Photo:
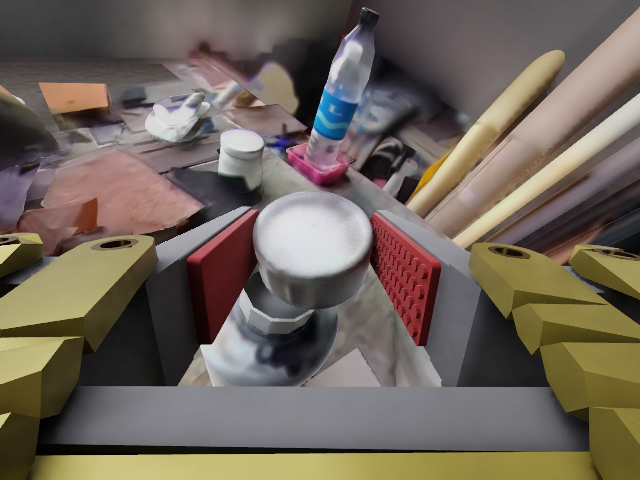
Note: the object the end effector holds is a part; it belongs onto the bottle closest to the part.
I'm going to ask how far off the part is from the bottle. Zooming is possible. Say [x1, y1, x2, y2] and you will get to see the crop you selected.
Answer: [190, 190, 390, 390]
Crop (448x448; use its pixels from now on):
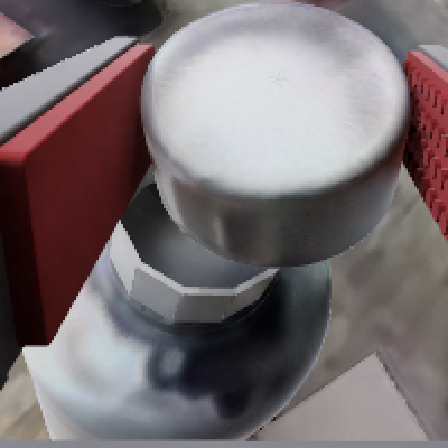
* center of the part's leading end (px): [277, 157]
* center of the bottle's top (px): [209, 206]
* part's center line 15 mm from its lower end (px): [278, 108]
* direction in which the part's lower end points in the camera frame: [-0.03, 0.65, 0.76]
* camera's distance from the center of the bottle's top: 12.9 cm
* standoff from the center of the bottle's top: 23.6 mm
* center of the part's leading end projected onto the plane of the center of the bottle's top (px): [249, 213]
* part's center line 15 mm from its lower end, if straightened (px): [300, 110]
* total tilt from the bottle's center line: 15 deg
